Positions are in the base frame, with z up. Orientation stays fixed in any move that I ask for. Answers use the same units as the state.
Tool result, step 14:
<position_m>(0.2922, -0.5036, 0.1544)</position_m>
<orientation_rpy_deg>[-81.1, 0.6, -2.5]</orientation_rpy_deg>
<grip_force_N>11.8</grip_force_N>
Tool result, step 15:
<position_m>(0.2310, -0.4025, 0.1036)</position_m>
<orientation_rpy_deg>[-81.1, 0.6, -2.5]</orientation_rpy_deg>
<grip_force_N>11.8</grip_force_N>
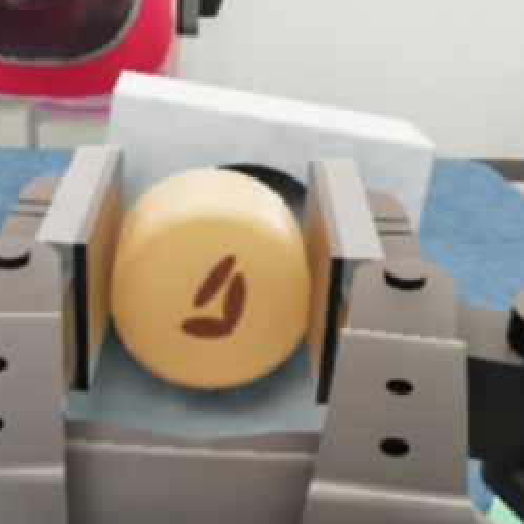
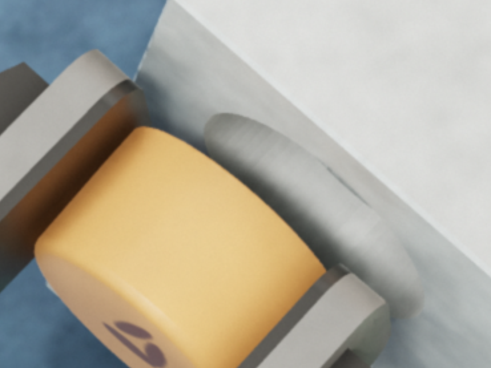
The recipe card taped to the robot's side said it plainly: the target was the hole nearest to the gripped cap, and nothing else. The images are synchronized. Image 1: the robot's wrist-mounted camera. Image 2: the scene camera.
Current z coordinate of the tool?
0.1036
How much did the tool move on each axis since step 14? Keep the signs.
(-0.0612, 0.1011, -0.0508)
